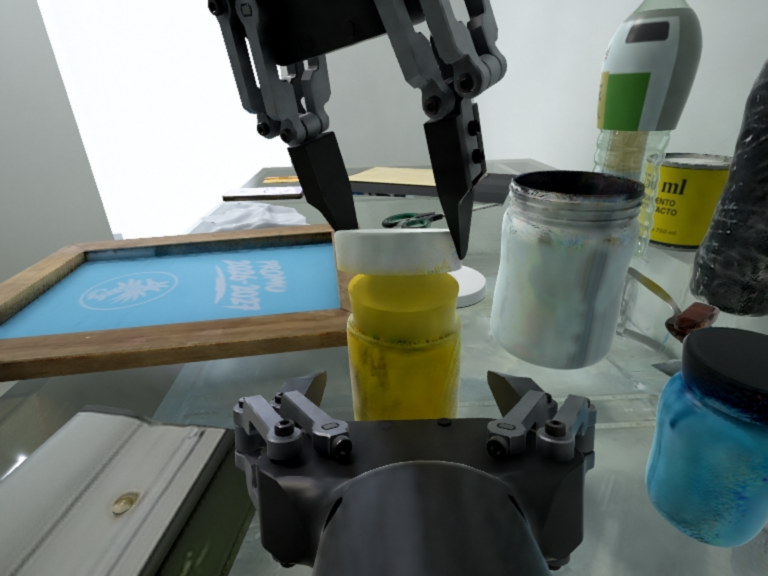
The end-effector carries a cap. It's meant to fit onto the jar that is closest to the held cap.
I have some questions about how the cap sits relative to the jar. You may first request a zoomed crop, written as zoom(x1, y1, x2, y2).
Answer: zoom(300, 160, 500, 360)
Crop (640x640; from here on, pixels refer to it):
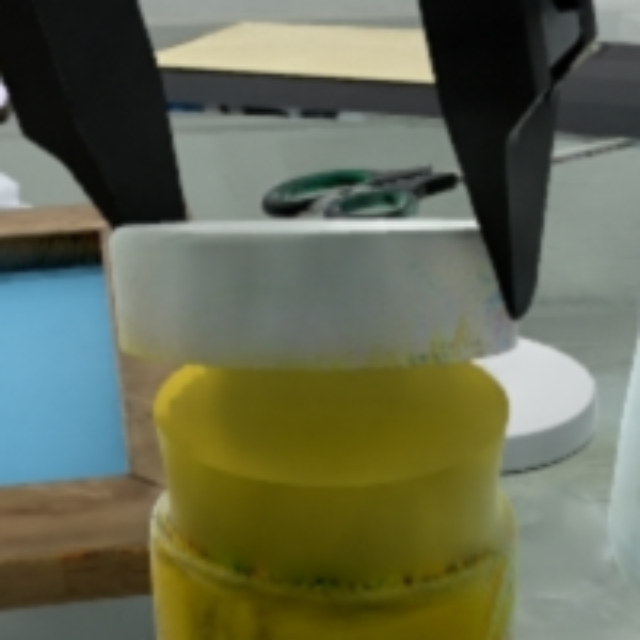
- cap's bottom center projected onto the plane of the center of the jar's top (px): (317, 411)
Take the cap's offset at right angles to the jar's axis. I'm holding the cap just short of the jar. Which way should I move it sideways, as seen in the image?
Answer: Right.
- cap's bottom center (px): (317, 342)
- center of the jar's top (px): (330, 400)
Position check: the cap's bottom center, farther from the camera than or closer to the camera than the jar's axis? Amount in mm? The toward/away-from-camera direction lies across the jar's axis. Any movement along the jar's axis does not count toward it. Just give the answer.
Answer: closer, 4.0 mm
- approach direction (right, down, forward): [0.02, 0.90, 0.44]
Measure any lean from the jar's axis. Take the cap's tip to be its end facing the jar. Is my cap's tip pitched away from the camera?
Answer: No.
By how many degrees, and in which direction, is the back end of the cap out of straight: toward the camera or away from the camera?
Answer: 16°, away from the camera
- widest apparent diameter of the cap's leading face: 396 px
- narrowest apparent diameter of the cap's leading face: 48 px
